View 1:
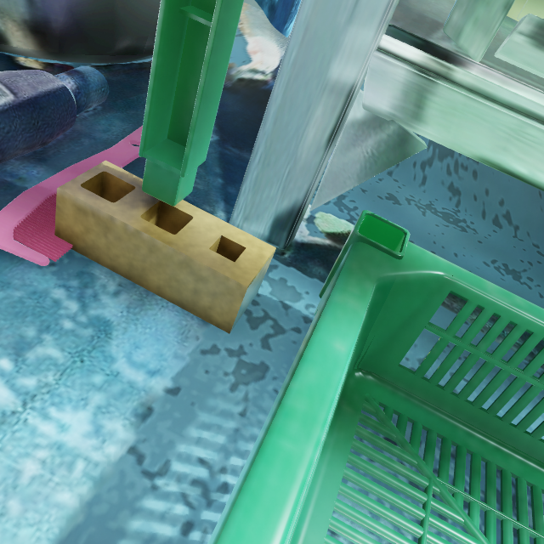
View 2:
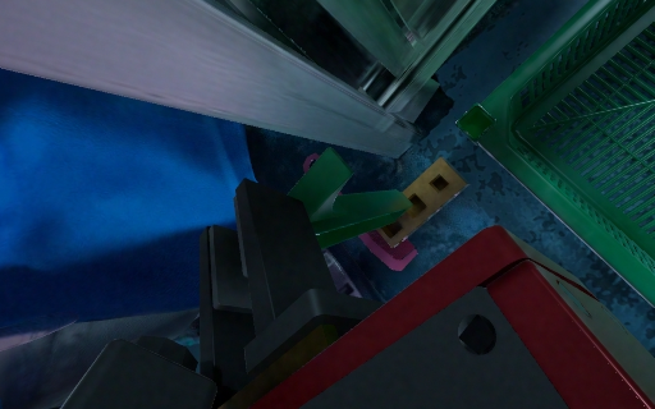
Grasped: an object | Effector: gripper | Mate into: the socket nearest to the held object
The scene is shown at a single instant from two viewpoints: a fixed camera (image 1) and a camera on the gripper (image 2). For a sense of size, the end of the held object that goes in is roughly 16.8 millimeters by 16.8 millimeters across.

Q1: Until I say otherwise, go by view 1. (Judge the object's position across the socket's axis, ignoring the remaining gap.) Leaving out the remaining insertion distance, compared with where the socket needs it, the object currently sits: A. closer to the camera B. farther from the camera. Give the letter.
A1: B

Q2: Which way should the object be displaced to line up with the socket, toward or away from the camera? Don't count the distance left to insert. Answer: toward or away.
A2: toward

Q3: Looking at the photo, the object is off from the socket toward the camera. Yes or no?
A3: No

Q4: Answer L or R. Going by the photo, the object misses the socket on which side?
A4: L

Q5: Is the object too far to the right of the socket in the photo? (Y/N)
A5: N
